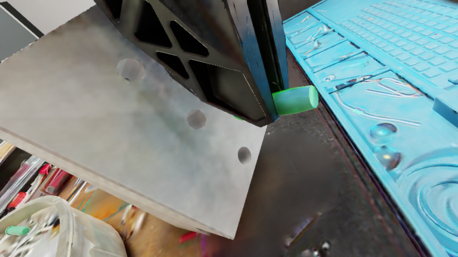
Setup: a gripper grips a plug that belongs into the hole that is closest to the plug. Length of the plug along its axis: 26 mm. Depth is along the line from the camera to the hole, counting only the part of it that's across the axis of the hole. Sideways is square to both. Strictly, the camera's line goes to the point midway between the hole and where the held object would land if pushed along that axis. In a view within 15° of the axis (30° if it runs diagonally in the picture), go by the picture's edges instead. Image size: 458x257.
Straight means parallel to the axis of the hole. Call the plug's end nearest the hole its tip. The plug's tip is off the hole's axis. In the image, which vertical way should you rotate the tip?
Down
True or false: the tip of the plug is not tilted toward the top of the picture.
False
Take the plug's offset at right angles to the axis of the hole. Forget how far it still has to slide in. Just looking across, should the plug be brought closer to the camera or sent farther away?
closer
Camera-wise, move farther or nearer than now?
Nearer
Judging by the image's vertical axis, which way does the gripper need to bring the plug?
Up
